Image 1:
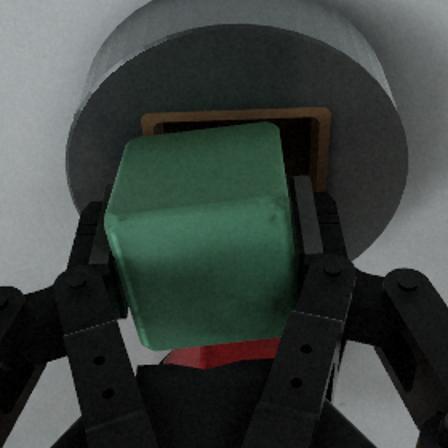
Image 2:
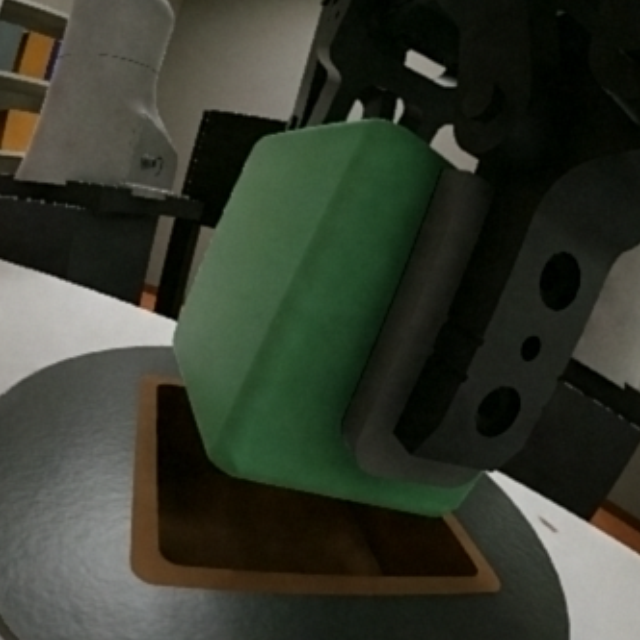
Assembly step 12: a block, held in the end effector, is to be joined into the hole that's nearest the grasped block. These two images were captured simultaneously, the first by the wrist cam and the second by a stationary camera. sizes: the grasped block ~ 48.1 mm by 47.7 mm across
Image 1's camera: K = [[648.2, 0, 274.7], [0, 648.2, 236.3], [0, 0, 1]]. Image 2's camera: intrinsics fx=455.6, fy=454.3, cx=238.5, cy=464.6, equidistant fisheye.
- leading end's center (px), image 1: [213, 192]
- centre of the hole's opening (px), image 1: [239, 185]
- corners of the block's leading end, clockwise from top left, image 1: [126, 136], [277, 118], [291, 242], [158, 258]
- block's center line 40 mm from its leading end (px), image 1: [210, 265]
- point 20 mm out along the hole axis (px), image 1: [241, 225]
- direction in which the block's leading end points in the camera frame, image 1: [-0.05, -0.57, 0.82]
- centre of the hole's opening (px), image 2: [303, 467]
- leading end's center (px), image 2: [300, 425]
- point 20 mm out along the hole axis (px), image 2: [344, 365]
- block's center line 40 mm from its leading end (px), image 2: [401, 234]
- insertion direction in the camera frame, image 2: [-0.26, 0.81, 0.52]
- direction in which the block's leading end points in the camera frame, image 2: [-0.40, 0.79, 0.47]
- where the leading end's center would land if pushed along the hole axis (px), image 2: [294, 442]
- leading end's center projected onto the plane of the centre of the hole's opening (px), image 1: [213, 185]
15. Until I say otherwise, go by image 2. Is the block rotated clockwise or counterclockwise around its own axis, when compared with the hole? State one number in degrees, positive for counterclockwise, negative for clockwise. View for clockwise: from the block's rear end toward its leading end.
+5
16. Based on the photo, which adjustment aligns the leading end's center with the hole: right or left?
right
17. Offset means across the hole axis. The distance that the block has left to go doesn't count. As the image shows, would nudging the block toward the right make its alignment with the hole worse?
No
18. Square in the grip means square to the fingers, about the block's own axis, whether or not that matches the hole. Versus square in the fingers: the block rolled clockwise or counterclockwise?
counterclockwise
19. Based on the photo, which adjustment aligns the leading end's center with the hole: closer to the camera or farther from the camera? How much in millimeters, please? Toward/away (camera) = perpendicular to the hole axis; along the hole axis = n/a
closer, 8.1 mm
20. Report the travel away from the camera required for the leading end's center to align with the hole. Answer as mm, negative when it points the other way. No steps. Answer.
-8.1
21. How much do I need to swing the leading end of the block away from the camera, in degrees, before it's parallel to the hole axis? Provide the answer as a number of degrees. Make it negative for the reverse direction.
+4
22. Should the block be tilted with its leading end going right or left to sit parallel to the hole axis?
right
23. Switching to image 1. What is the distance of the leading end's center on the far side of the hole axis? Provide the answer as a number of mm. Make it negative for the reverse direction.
-0.1
